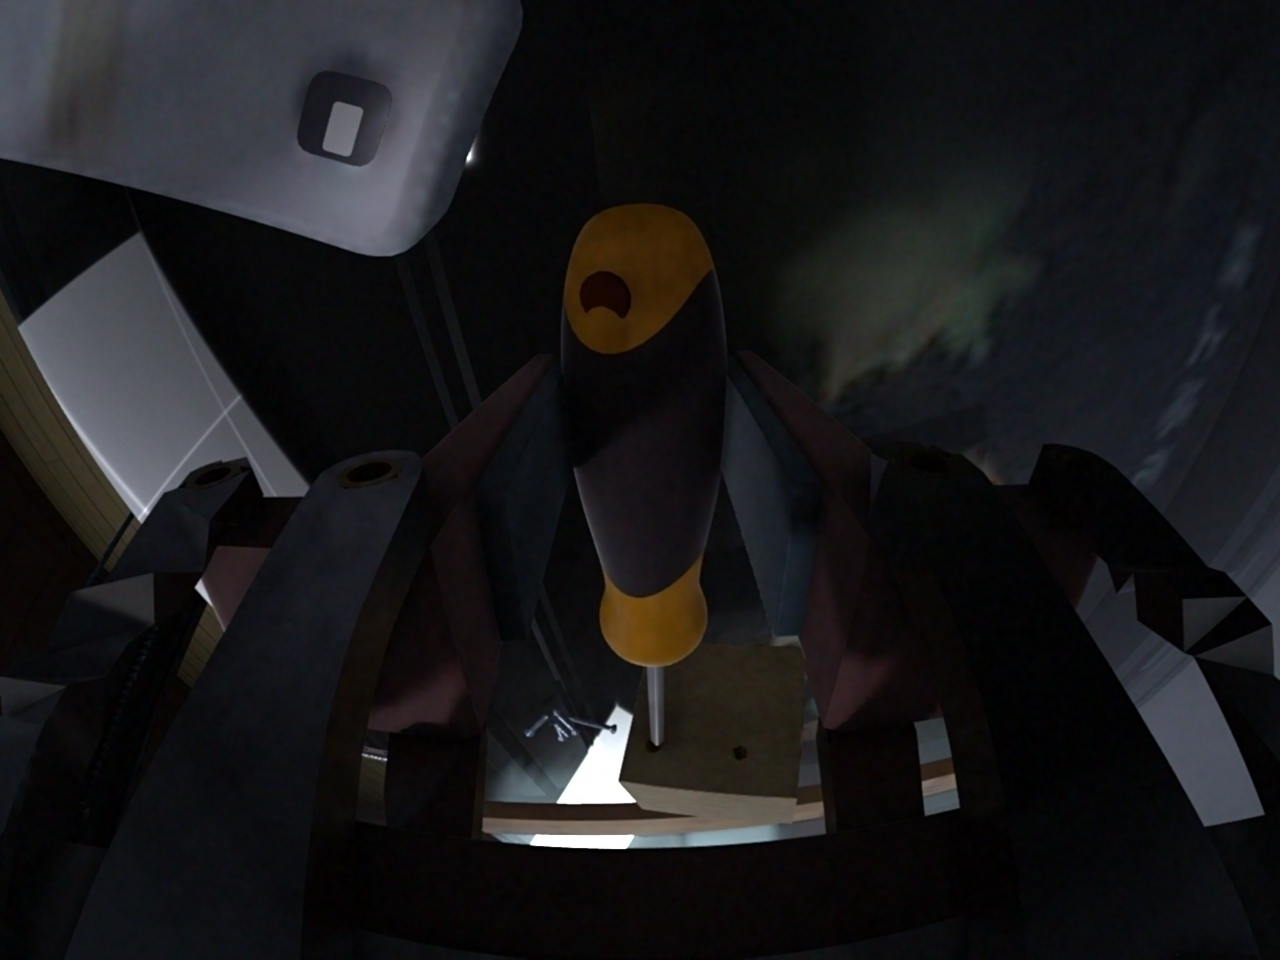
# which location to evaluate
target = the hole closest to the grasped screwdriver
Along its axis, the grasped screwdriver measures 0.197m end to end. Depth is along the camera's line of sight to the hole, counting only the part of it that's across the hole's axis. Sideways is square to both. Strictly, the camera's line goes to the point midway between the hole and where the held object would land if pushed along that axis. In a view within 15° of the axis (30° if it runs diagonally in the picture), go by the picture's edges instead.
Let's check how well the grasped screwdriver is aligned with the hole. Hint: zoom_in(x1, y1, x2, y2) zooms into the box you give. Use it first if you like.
zoom_in(600, 690, 700, 790)
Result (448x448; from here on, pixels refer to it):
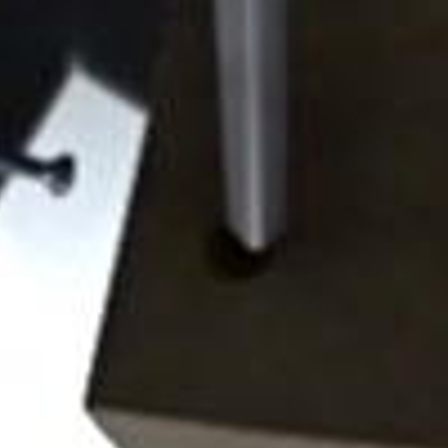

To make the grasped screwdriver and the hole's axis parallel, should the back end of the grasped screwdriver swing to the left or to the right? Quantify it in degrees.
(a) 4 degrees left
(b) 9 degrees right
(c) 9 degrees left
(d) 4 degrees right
c

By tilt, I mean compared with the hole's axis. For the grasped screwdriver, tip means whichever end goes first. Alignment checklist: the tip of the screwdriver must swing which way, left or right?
right
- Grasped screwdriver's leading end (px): (258, 240)
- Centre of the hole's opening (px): (239, 247)
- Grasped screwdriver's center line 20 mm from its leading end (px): (256, 155)
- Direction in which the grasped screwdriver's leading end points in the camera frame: [0.03, 0.75, 0.66]
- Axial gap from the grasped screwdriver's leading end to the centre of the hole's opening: 2 mm
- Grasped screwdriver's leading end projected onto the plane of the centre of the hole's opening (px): (261, 246)
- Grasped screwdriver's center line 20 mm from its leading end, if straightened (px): (217, 163)
